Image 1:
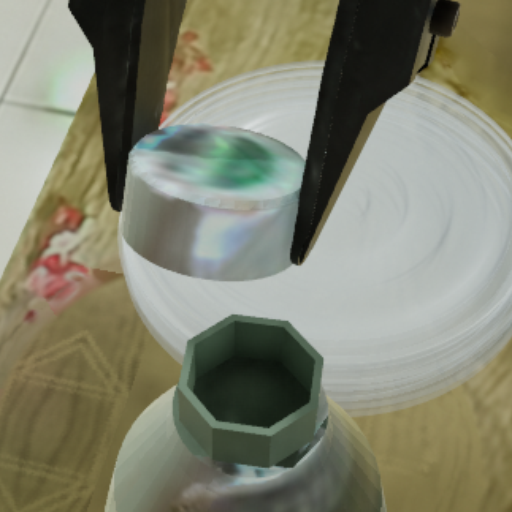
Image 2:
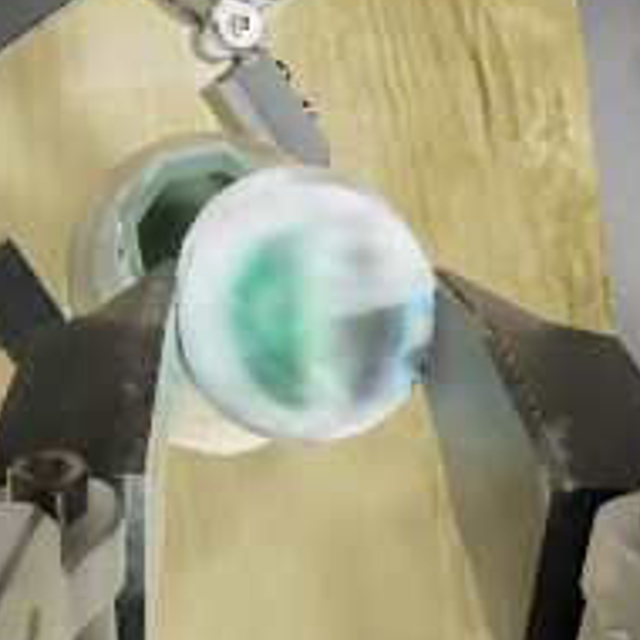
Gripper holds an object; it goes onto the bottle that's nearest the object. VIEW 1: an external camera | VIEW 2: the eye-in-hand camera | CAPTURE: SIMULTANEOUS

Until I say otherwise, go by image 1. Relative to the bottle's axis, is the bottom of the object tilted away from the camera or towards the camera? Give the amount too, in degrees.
towards, 23.0°
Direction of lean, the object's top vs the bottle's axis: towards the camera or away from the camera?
away
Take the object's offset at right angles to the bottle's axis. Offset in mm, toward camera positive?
-14.5 mm
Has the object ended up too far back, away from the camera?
Yes
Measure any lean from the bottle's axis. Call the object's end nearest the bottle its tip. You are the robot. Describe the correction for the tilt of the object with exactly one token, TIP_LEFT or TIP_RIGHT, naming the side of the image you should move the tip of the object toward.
TIP_RIGHT
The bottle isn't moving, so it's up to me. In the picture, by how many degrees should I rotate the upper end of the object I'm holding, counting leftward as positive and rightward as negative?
7.6°
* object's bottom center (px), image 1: [209, 237]
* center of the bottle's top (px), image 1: [250, 372]
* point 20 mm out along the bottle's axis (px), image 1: [253, 303]
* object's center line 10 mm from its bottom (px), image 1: [217, 184]
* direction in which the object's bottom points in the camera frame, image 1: [-0.08, 0.85, 0.51]
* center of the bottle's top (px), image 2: [206, 227]
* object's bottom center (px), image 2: [297, 287]
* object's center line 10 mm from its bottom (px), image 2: [303, 311]
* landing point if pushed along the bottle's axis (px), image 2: [288, 307]
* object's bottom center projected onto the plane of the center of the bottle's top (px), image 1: [209, 303]
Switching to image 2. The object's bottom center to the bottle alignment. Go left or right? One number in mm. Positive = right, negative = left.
-11.5
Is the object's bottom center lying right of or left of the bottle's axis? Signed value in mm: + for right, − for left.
11.5
